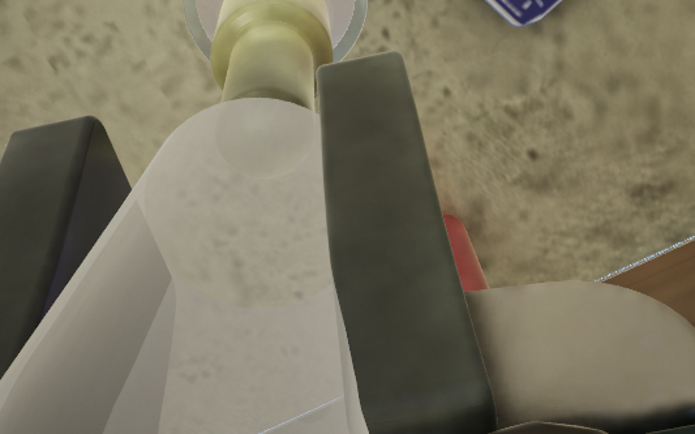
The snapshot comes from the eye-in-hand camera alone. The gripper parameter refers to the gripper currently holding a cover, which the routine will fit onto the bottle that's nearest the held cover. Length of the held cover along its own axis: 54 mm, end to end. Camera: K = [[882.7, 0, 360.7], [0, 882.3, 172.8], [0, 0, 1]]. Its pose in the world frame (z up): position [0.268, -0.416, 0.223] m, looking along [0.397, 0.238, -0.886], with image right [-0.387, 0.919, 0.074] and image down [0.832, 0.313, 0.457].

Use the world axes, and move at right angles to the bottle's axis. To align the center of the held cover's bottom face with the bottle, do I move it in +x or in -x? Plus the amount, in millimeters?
4 mm +x

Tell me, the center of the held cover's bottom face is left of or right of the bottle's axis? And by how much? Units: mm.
0 mm

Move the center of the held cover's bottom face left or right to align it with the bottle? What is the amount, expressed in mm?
0 mm

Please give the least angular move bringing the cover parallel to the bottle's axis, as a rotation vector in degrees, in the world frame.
[-6, 6, 0]

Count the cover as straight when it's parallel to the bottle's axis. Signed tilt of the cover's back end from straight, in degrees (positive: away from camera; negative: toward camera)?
-8°

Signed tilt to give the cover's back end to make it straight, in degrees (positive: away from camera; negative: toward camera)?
+8°

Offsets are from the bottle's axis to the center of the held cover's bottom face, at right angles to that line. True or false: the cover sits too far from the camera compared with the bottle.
False

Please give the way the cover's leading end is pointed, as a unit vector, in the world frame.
[0.11, 0.11, -0.99]

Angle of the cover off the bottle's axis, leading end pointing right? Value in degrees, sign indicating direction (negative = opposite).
4

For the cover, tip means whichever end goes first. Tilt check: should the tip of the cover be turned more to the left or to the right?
left

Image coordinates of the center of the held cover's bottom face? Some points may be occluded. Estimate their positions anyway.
(258, 207)

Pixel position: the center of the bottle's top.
(265, 137)

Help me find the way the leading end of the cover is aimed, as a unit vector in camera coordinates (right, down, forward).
[-0.01, -0.33, 0.95]

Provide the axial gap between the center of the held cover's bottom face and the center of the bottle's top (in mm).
24

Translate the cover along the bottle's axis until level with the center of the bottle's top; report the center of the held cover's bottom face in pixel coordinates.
(264, 108)
